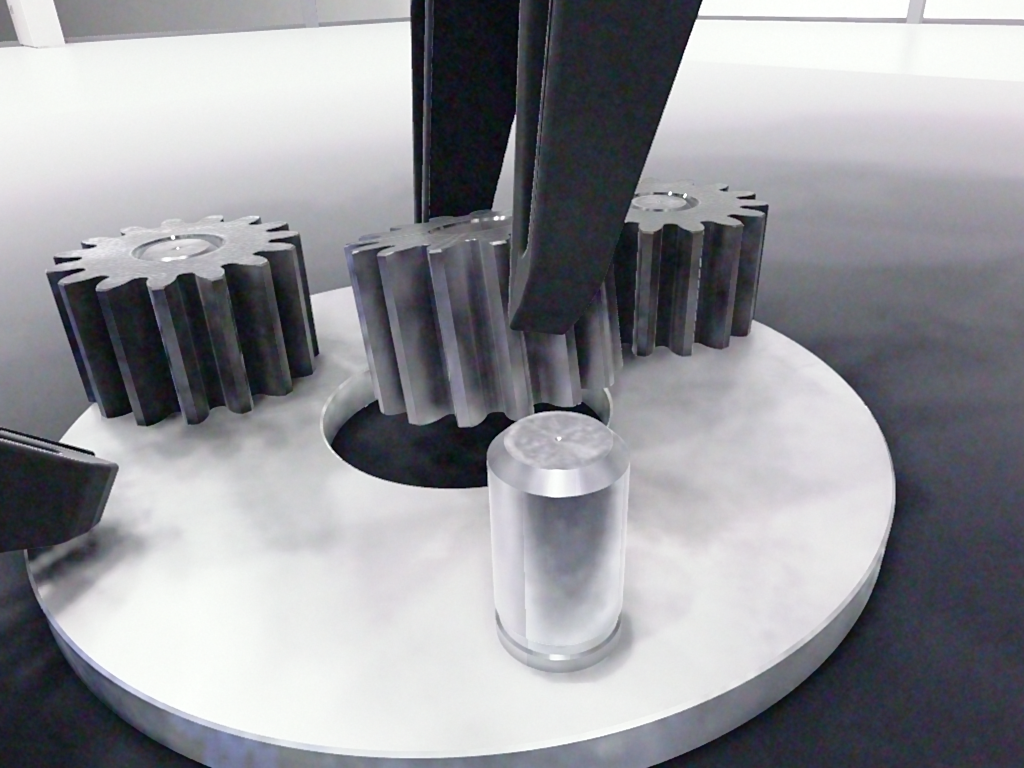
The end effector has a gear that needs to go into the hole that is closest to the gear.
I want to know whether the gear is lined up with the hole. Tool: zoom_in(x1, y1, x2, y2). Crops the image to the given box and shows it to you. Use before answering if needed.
zoom_in(140, 0, 760, 620)
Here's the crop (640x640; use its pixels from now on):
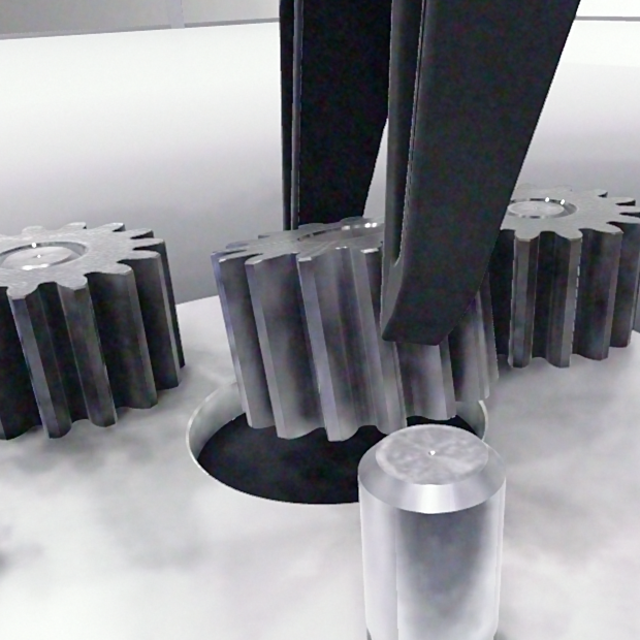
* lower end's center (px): (370, 390)
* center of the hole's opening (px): (338, 416)
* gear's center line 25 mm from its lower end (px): (347, 240)
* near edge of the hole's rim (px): (339, 503)
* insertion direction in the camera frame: [0.03, 0.88, 0.47]
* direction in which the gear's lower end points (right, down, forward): [0.13, 0.93, 0.33]
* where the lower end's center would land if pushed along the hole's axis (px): (371, 418)
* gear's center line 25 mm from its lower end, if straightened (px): (364, 244)
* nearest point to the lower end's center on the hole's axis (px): (336, 388)

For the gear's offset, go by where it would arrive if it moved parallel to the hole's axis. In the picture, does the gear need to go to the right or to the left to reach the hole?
It needs to go to the left.

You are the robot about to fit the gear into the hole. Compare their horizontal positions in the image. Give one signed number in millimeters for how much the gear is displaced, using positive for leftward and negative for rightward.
-5.6 mm

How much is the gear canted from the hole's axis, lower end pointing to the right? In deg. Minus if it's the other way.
6

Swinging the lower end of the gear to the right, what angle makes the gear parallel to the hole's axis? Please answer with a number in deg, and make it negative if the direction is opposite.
-6

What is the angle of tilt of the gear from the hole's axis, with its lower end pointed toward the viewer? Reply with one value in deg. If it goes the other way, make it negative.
9

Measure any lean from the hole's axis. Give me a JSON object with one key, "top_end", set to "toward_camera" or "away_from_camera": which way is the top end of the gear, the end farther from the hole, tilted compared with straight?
{"top_end": "away_from_camera"}

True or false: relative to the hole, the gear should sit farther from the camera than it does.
True
